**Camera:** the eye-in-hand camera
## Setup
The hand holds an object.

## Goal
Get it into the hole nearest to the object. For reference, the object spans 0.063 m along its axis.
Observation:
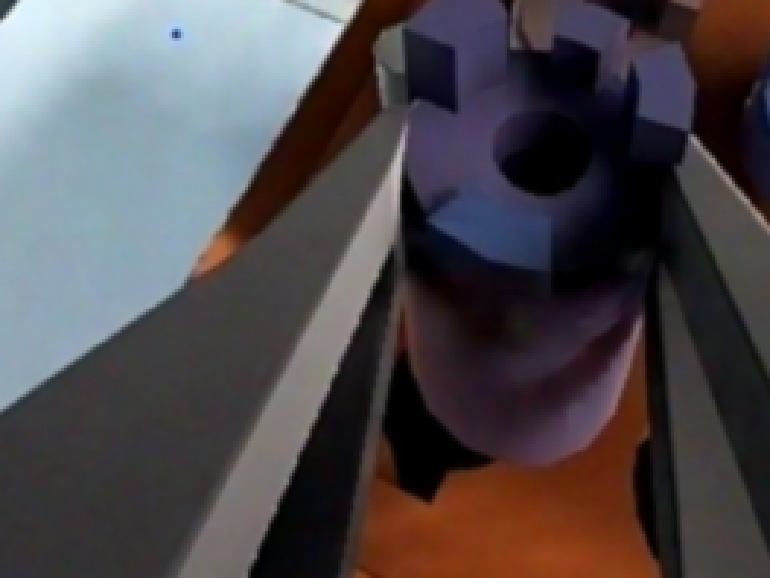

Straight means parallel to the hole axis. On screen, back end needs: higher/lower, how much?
Lower, 7°

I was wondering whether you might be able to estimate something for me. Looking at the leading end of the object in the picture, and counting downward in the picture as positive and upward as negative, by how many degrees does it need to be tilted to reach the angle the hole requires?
-7°

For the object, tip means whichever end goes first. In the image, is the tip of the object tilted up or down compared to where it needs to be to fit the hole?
down

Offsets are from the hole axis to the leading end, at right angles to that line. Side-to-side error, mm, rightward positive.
8.7 mm

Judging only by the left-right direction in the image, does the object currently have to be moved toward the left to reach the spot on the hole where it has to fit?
Yes
